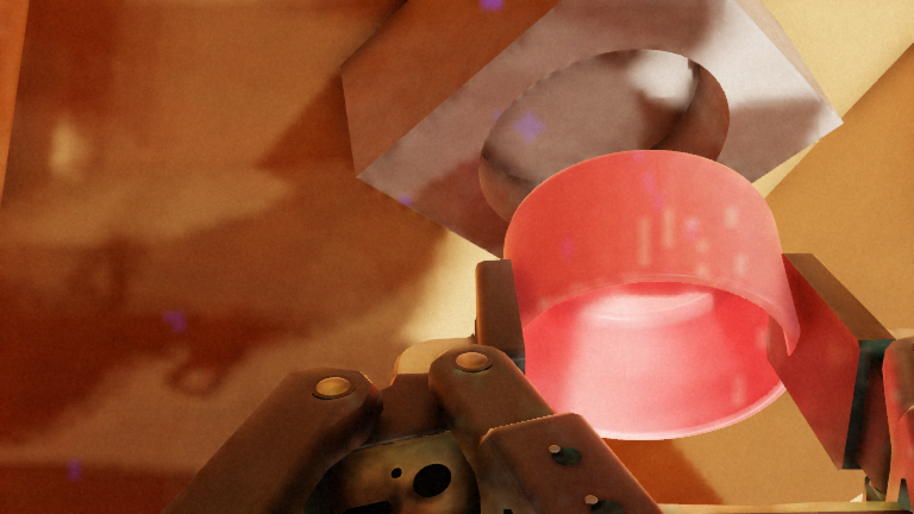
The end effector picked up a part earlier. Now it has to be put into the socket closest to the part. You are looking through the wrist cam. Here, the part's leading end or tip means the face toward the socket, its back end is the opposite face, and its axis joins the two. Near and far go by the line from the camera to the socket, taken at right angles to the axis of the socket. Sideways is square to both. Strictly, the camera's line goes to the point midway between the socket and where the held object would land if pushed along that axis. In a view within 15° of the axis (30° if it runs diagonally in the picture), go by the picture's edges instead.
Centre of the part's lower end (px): [636, 237]
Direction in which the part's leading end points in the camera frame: [0.06, -0.76, 0.64]
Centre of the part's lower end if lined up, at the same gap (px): [636, 236]
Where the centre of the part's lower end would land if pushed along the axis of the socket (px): [603, 153]

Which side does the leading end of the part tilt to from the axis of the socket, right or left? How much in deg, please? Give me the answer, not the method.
12 degrees right

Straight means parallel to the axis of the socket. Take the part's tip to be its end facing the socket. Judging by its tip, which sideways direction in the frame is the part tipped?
Right
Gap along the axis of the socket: 24.1 mm
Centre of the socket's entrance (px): [604, 153]
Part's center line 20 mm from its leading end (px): [642, 317]

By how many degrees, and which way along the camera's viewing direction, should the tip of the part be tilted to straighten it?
6° toward the camera

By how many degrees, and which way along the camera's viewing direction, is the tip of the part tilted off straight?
6° away from the camera
